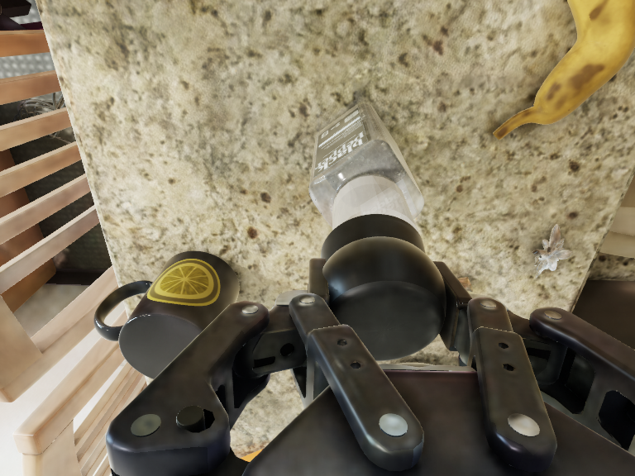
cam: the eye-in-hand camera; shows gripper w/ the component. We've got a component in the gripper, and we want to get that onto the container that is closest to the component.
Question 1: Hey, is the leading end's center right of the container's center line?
no

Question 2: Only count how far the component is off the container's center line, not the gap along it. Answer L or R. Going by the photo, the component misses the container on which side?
L

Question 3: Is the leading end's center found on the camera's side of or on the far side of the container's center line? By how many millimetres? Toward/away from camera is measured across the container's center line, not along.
far side, 0.1 mm

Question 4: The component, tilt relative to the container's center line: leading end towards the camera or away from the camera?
towards

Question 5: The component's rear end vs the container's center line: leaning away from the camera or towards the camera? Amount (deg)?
away, 9 deg
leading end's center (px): (371, 255)
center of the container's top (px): (376, 247)
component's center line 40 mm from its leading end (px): (382, 323)
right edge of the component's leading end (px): (423, 246)
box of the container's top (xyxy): [332, 208, 420, 282]
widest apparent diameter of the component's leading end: 103 px
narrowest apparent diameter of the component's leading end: 77 px
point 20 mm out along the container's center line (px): (380, 271)
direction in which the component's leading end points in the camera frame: [0.00, -0.62, 0.78]
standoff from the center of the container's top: 6.1 mm
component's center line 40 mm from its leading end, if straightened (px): (381, 312)
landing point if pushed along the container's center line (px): (370, 248)
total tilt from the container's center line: 9 deg
